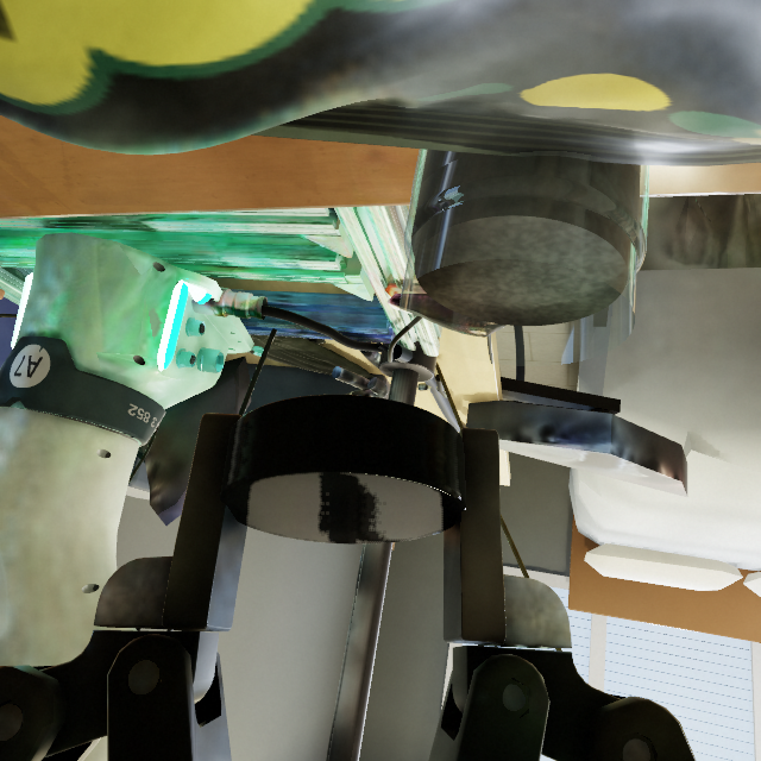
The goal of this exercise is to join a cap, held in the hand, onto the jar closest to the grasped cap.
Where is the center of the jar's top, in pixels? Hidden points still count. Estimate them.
(515,279)
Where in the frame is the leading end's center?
(347,448)
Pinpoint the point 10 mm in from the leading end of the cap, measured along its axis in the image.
(344,498)
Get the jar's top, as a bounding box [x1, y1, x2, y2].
[413, 215, 628, 326]
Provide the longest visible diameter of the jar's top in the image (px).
215 px
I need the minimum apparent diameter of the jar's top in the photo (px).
110 px
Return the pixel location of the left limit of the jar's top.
(413,264)
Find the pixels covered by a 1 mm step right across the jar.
5.7
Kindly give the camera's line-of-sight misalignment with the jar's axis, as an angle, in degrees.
59°
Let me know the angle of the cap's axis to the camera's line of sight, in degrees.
67°
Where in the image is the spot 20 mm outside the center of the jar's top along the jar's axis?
(504,384)
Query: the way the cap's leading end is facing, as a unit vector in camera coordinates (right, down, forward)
[0.02, -0.87, 0.50]
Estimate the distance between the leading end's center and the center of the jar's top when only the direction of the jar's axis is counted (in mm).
31.2 mm
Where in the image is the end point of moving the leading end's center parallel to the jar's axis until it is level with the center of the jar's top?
(376,305)
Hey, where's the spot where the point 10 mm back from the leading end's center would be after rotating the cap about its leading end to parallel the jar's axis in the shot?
(337,500)
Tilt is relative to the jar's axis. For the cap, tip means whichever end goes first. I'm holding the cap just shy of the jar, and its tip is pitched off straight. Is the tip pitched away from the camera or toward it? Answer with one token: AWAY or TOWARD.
AWAY
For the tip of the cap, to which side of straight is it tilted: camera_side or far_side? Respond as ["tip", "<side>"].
["tip", "far_side"]
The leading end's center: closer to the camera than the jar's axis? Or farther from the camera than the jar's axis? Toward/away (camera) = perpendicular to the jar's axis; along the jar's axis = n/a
farther
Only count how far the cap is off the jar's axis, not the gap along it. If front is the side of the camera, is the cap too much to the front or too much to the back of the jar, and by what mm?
Too much to the back, 18.3 mm.
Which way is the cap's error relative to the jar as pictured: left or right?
Left
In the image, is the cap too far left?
Yes
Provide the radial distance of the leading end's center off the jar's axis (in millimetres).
31.6 mm
